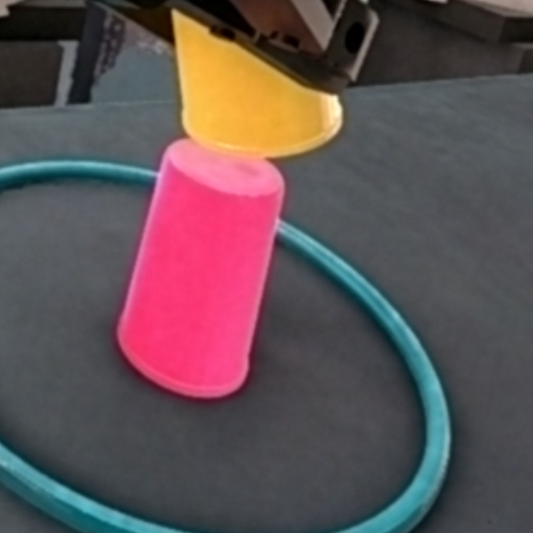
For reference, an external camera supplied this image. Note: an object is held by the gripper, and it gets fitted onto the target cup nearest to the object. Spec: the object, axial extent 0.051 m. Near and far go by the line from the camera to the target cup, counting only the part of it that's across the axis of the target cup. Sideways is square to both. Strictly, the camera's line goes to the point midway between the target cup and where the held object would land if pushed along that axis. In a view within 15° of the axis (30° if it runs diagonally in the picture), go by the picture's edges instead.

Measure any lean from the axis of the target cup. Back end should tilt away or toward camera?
away
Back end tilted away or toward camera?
toward
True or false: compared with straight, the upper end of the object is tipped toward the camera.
True
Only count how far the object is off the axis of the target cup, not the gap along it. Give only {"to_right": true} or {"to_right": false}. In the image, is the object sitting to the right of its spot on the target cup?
{"to_right": true}
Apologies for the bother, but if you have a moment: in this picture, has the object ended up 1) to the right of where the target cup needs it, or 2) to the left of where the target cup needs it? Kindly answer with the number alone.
1
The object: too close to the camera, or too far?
Too far
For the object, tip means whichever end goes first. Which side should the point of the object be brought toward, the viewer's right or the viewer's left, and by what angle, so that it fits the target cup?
The viewer's left, 16.5°
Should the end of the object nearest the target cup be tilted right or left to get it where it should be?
left
